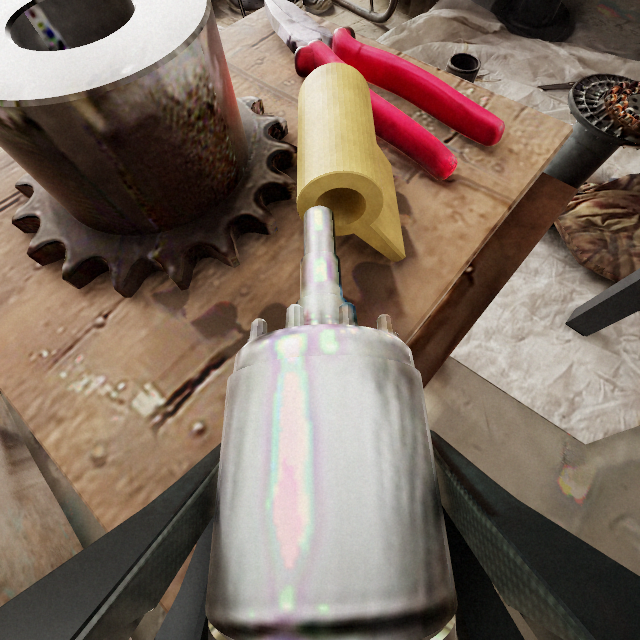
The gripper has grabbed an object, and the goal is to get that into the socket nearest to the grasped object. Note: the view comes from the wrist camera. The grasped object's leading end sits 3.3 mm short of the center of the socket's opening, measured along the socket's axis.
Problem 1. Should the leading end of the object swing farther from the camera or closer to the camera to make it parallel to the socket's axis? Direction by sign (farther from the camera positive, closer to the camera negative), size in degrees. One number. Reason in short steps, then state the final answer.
Leading end at (319, 215)
50 mm back along its center line: (323, 341)
If it were straight, that would be at (322, 342)
The difference has a component of 0.5 px closer to the camera
At about 1.14 px/mm, that's 0.5 / 1.14 = 0.4 mm
Its tail end leans asin(0.4 / 50) = 0° that way
=> 0

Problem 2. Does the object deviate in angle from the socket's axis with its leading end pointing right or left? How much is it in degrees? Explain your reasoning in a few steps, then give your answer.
Leading end at (319, 215)
50 mm back along its center line: (323, 341)
If it were straight, that would be at (322, 342)
The difference has a component of 1.1 px right
At about 3.27 px/mm, that's 1.1 / 3.27 = 0.3 mm
Its tail end leans asin(0.3 / 50) = 0° that way
=> 0°

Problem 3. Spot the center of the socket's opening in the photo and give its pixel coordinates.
(340, 208)

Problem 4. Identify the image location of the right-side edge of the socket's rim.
(366, 206)

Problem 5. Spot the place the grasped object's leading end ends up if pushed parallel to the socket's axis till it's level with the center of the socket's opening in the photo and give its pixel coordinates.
(318, 208)

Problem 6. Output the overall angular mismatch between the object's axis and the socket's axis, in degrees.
1
